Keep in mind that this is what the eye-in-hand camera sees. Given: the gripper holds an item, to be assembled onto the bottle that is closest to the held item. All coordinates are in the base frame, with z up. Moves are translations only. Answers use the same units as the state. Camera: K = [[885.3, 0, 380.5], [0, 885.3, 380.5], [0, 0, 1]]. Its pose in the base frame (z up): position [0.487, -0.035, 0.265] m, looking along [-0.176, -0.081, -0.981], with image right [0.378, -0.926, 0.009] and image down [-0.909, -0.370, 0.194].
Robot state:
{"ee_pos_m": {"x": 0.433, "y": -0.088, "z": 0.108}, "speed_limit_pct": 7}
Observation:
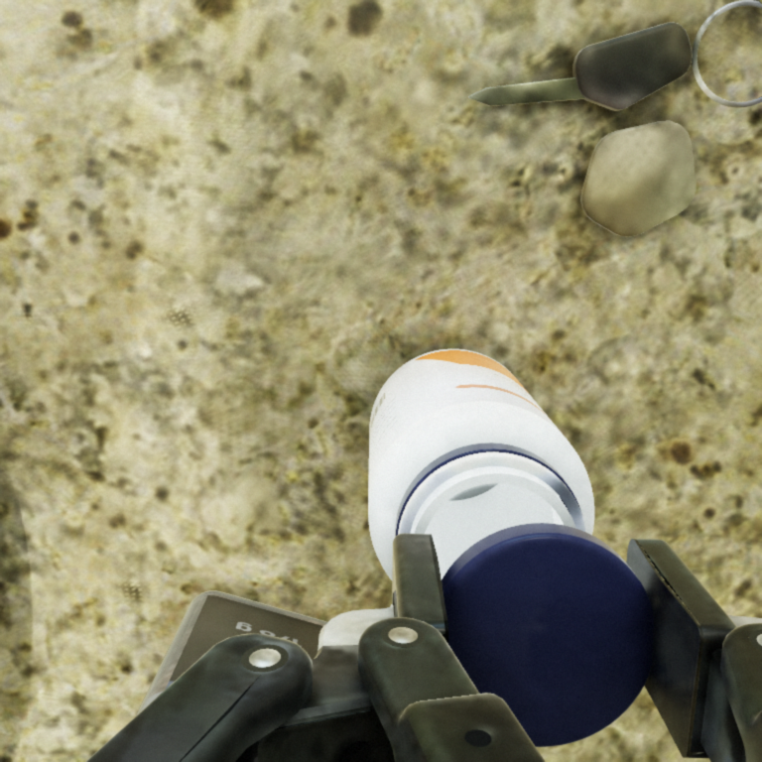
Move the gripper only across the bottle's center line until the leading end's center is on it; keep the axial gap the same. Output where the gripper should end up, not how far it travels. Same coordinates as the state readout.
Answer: {"x": 0.437, "y": -0.081, "z": 0.108}
